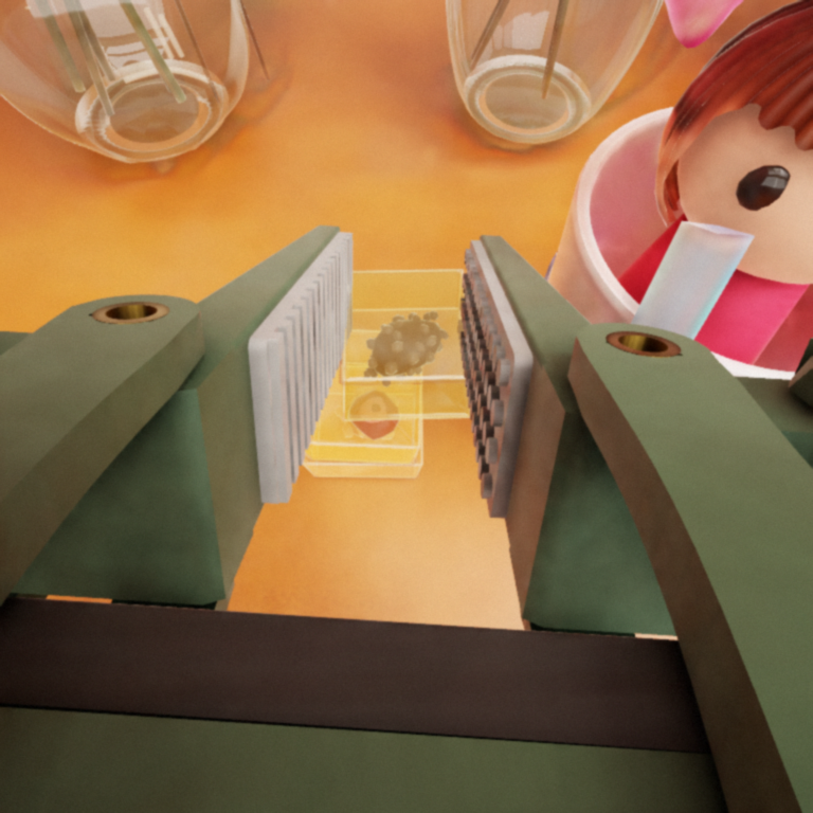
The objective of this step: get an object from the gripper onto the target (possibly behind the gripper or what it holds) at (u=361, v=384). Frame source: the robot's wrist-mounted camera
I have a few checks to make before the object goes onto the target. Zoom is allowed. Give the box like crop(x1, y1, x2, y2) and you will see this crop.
crop(240, 220, 630, 610)
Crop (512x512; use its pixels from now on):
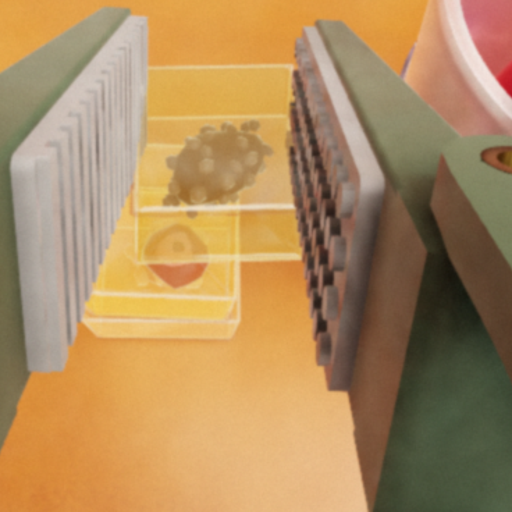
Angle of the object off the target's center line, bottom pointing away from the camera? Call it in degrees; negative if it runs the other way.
-4.4
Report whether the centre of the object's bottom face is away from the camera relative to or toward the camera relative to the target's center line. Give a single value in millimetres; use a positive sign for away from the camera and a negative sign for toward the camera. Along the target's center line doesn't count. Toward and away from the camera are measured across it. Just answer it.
3
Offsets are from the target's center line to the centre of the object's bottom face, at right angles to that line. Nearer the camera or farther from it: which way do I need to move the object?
Nearer the camera.
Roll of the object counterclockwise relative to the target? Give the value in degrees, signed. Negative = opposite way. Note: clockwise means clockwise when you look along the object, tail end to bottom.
4.3
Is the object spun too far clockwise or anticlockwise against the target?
anticlockwise
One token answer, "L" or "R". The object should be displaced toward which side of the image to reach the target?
L
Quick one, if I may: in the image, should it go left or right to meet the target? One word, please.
left
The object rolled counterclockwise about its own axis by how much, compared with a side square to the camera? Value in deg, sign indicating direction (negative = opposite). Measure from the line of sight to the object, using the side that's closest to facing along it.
4.0
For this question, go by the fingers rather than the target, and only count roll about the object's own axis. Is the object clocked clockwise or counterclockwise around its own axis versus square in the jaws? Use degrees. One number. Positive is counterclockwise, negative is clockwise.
5.7
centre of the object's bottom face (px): (216, 185)
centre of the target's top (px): (159, 216)
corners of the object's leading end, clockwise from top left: (136, 118), (289, 115), (306, 261), (133, 265)
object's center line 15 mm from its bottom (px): (218, 134)
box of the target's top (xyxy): [68, 139, 242, 301]
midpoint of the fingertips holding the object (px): (218, 89)
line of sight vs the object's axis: 33.5 degrees
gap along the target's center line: 5 mm
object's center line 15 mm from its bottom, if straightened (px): (218, 140)
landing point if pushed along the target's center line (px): (216, 198)
